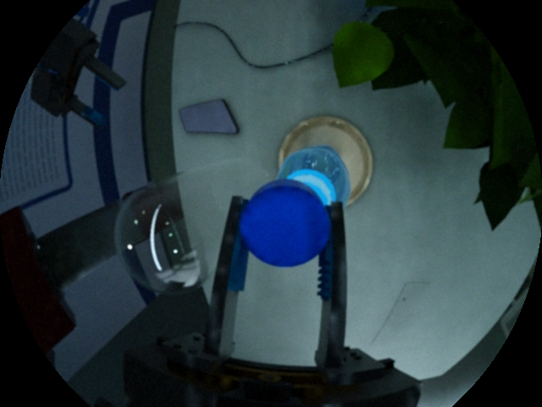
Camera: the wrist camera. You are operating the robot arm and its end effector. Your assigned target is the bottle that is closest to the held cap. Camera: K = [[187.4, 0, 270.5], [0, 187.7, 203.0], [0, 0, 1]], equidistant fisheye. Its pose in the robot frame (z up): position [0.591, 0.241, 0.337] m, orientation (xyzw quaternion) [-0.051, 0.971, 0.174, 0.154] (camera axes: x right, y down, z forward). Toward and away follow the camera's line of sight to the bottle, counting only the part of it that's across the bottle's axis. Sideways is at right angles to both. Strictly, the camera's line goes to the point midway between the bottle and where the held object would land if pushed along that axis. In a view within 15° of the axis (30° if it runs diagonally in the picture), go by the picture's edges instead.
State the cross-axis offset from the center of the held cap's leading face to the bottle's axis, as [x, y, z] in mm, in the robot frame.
[-6.0, 1.6, 0.0]
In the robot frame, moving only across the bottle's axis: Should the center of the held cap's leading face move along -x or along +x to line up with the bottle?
-x
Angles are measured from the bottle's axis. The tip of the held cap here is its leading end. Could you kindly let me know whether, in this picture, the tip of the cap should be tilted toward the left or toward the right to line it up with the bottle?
The tip should be tilted toward the right.
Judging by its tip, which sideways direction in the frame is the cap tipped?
Left
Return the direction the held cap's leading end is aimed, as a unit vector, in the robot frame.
[0.22, 0.04, -0.98]
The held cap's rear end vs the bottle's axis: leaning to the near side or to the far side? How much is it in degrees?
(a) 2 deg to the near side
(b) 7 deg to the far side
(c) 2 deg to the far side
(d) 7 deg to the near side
d
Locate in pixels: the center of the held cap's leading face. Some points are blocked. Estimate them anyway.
(286, 215)
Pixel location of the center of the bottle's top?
(302, 206)
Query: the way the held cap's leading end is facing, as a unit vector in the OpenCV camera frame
[0.10, -0.31, 0.94]
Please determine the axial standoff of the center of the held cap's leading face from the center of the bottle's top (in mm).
21
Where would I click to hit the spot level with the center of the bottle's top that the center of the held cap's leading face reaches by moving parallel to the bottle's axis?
(293, 203)
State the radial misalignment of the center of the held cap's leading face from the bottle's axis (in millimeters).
6
